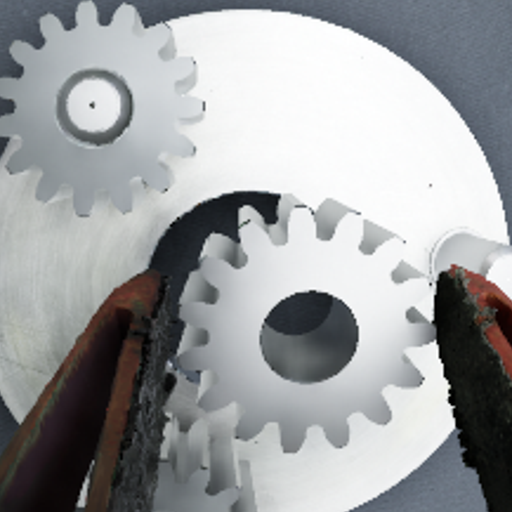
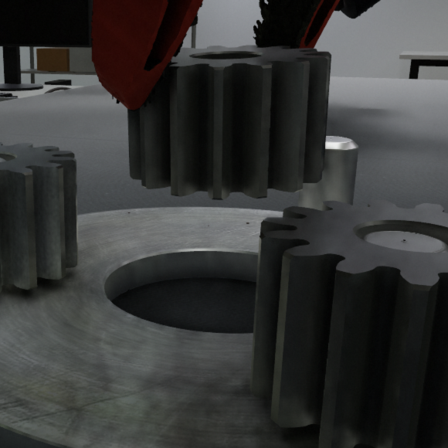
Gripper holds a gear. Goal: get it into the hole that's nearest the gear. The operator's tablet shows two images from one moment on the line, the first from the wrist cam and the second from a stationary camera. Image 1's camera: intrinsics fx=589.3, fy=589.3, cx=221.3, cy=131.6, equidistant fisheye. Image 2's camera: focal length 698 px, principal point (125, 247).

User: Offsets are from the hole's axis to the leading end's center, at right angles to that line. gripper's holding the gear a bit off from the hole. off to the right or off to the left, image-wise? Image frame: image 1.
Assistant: to the right
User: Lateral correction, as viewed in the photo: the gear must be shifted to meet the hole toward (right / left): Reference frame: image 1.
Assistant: Left
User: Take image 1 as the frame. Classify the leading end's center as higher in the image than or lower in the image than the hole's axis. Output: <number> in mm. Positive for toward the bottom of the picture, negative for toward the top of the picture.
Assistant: -5
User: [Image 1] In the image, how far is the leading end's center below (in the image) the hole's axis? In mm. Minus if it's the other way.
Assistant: -5
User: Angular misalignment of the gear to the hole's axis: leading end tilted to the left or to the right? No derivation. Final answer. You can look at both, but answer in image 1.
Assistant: right
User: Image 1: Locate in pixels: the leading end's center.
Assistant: (295, 299)
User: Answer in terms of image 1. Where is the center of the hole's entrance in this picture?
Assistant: (250, 297)
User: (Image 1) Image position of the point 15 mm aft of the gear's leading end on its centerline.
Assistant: (303, 320)
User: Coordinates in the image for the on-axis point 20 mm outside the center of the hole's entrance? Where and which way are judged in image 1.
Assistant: (258, 320)
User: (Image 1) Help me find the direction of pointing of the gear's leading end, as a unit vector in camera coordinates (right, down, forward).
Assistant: [0.03, 0.03, 1.00]
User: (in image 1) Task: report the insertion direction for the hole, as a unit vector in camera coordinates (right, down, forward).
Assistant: [-0.04, 0.05, 1.00]
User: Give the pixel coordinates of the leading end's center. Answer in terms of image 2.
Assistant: (225, 172)
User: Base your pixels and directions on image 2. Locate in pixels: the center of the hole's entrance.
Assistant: (218, 284)
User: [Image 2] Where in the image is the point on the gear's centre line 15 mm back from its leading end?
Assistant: (226, 104)
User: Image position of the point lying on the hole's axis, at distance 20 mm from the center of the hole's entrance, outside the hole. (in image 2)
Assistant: (222, 196)
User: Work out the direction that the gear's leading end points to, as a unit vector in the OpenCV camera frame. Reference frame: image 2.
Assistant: [0.04, 0.93, 0.36]
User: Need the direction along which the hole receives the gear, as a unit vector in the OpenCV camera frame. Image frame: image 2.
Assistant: [0.00, 0.95, 0.31]
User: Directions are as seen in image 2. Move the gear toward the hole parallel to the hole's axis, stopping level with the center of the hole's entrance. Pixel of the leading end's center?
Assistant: (220, 271)
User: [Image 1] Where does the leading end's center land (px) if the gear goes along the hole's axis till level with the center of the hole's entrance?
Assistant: (279, 276)
